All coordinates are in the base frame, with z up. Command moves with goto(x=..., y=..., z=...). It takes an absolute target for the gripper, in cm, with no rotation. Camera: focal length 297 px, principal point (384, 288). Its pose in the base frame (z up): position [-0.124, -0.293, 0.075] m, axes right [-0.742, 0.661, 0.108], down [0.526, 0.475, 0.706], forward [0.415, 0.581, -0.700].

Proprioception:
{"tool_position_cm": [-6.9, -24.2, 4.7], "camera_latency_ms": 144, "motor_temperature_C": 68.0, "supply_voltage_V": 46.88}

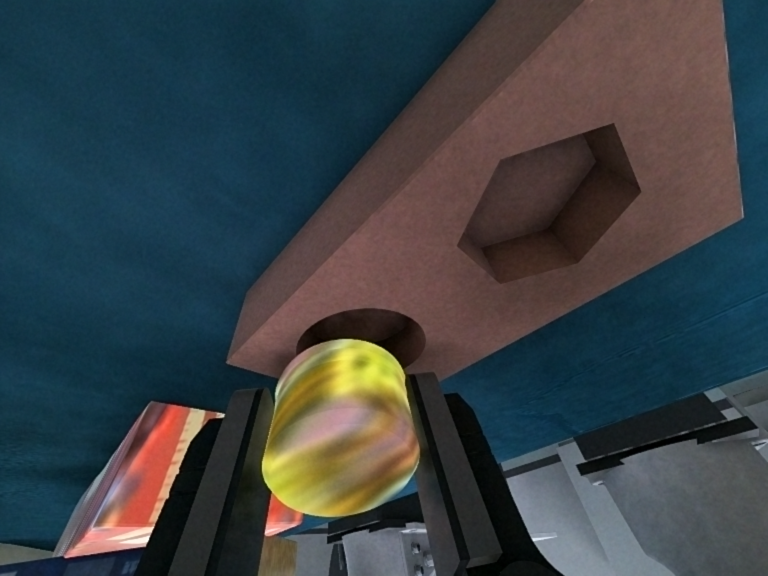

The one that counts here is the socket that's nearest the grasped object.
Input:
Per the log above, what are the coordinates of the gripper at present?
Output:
[-6.9, -24.2, 4.7]
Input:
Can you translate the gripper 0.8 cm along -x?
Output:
goto(x=-7.7, y=-24.2, z=4.7)
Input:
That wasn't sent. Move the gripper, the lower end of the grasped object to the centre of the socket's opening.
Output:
goto(x=-7.7, y=-24.2, z=3.8)
